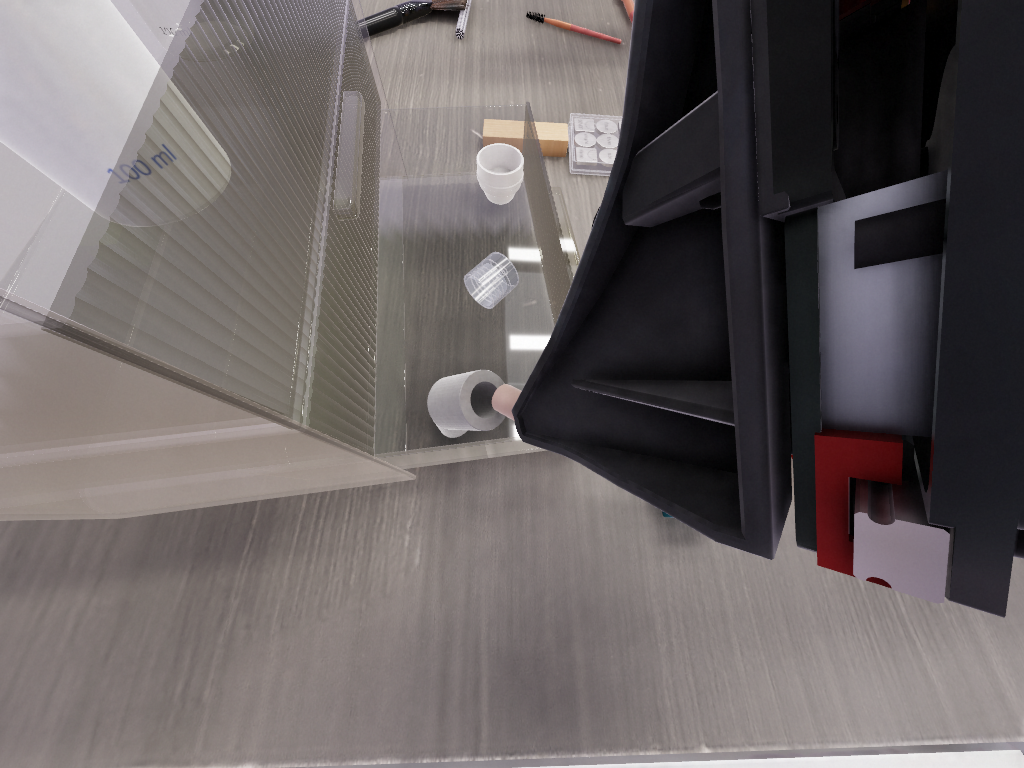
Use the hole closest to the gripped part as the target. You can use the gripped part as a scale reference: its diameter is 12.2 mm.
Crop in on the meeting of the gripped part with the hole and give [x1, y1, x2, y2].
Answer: [420, 360, 520, 460]
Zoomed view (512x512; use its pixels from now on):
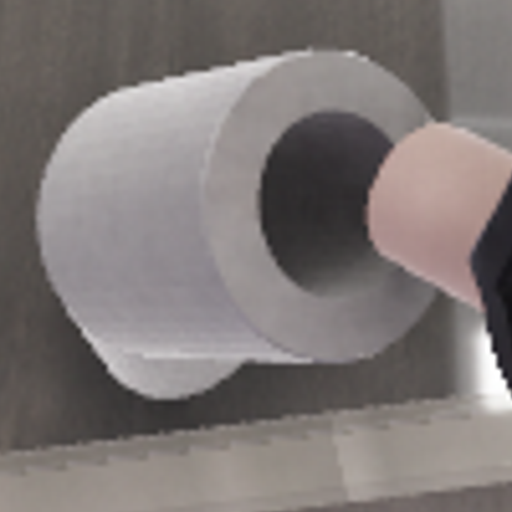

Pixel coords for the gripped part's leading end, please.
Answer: (422, 192)

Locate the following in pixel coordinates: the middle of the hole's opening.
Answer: (338, 204)

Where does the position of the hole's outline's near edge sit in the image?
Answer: (258, 211)

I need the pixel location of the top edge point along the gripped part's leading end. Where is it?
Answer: (438, 122)

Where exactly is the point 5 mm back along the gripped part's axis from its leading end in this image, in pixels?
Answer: (464, 214)

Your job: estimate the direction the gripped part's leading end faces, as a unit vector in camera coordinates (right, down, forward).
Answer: [-0.70, -0.33, 0.63]

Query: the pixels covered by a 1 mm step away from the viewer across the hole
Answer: 9.1

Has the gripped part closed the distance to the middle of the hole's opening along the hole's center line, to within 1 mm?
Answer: No

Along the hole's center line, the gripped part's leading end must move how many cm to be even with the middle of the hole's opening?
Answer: 1.29 cm

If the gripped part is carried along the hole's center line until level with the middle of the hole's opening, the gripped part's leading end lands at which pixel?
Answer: (331, 200)

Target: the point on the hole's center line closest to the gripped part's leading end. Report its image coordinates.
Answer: (430, 196)

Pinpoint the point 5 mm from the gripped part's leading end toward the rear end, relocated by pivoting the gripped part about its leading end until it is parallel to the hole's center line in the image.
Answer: (461, 188)

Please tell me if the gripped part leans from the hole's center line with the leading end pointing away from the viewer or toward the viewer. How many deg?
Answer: Toward, 6.3°

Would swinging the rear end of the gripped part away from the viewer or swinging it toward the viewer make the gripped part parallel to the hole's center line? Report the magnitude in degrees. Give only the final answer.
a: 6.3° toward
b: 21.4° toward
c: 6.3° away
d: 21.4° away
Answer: a

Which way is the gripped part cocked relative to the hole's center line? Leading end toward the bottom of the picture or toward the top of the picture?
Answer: Up

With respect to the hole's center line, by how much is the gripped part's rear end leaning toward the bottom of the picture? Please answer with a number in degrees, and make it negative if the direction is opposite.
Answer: 24.6

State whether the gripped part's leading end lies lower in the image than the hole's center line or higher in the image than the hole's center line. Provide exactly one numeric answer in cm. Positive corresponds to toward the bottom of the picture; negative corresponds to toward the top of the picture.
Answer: -0.04
